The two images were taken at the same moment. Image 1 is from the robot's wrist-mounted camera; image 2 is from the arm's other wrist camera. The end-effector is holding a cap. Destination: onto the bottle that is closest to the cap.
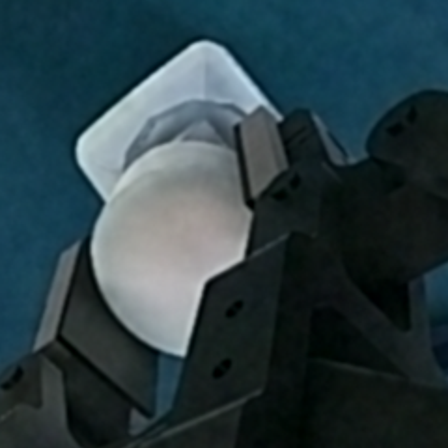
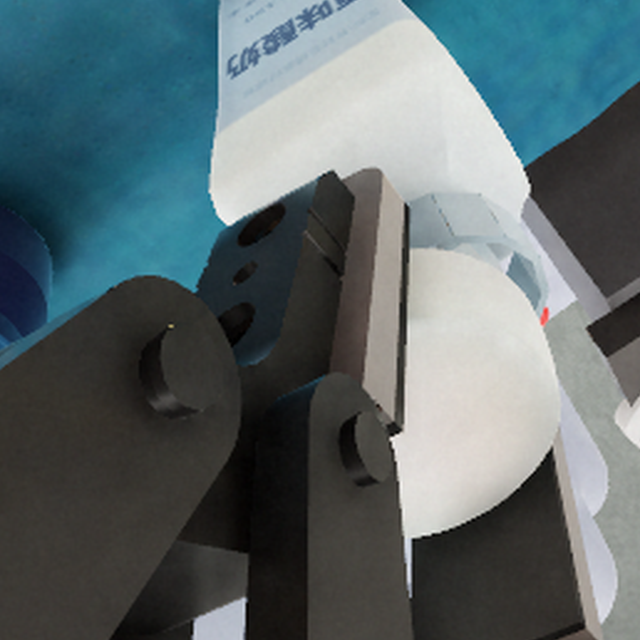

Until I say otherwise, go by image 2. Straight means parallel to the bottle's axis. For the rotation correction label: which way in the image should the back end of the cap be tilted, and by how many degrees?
Right, 7.4°
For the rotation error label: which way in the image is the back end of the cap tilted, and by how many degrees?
Left, 7.4°
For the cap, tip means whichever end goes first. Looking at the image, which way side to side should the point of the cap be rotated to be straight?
Left
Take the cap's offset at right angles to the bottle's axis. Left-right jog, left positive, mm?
-8 mm
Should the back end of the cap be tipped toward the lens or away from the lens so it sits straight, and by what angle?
Away from the lens, 9.5°
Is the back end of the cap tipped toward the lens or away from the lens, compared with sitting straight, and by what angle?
Toward the lens, 9.5°
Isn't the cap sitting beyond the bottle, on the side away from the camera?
No
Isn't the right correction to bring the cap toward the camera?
No
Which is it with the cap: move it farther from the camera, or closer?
Move it farther from the camera, 5 mm.
